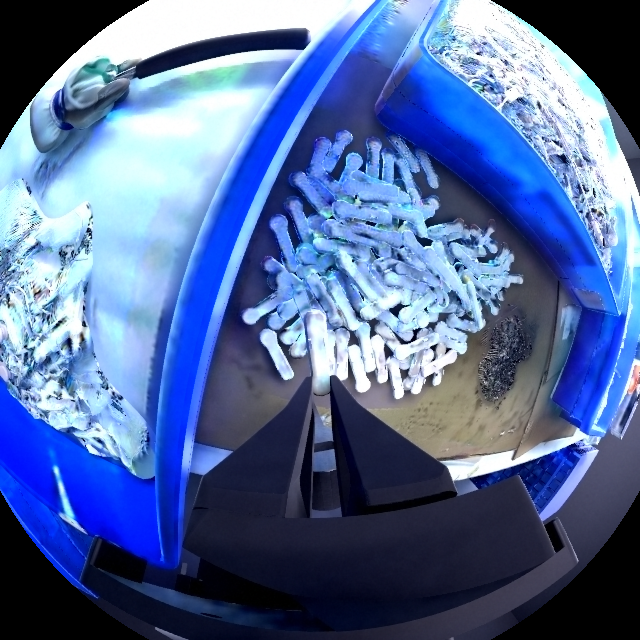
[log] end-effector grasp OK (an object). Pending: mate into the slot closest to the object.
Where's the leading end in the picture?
(322, 395)
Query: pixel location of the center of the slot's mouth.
(319, 447)
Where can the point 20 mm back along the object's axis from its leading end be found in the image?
(318, 356)
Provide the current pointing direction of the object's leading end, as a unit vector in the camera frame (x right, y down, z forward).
[0.10, 0.98, 0.20]
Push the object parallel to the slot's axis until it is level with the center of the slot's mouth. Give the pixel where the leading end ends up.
(327, 445)
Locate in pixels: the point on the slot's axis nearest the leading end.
(314, 396)
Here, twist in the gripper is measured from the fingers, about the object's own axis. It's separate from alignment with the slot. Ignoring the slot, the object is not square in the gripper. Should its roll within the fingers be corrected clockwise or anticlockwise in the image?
Clockwise
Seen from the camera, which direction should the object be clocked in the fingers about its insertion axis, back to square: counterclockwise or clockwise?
clockwise
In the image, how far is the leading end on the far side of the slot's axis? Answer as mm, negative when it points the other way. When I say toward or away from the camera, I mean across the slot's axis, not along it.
+0.5
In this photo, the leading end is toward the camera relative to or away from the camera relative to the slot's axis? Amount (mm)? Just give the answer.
0.5 mm away
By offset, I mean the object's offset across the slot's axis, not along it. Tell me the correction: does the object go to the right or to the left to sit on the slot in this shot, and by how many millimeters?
To the left, 4.1 millimeters
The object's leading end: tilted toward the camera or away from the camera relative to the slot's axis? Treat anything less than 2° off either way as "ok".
ok
